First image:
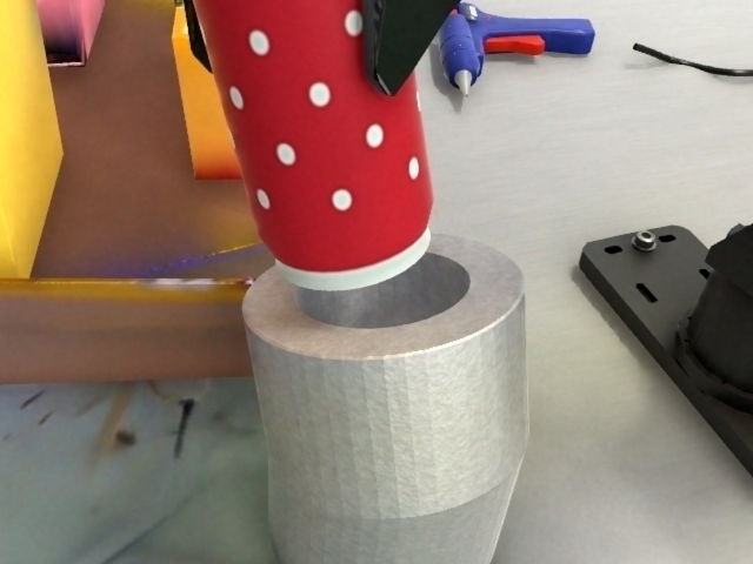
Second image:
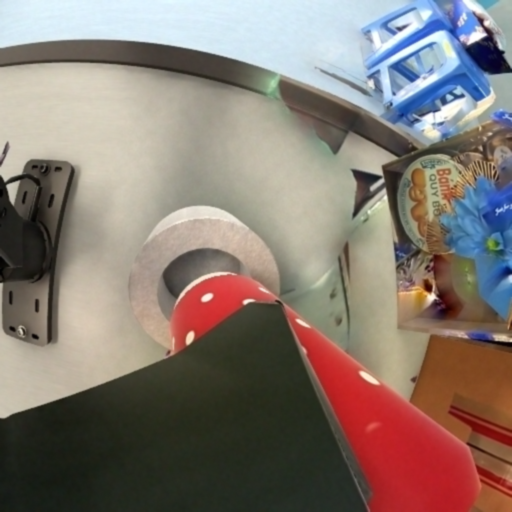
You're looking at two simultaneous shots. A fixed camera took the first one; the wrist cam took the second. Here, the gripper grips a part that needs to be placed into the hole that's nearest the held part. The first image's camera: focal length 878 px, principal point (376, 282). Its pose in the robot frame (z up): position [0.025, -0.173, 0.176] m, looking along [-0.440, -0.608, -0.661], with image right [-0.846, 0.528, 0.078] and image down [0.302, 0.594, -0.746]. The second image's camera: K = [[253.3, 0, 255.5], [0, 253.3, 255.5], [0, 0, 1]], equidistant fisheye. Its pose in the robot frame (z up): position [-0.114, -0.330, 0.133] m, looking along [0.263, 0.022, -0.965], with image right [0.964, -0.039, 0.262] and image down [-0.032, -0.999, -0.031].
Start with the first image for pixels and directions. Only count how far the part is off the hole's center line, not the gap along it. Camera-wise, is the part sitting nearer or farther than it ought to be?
farther
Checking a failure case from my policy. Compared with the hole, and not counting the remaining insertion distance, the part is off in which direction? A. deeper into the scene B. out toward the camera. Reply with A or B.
A
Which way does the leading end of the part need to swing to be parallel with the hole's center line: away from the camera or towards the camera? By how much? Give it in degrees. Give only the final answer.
towards, 6.5°
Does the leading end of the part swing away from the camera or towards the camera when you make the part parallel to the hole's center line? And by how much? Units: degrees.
towards, 6.5°
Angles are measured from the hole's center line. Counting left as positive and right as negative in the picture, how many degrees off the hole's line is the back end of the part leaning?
4.4°
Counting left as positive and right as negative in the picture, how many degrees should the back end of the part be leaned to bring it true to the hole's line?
-4.4°
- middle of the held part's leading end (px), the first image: (352, 246)
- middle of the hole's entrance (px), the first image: (382, 285)
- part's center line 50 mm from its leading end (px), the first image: (322, 104)
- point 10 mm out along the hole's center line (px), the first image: (379, 258)
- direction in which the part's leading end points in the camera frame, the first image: [0.17, 0.83, 0.53]
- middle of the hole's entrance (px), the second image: (206, 295)
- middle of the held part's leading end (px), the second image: (219, 316)
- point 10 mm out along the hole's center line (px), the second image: (207, 303)
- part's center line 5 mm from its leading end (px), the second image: (221, 320)
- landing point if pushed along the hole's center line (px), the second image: (215, 304)
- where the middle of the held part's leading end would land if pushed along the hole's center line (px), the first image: (357, 285)
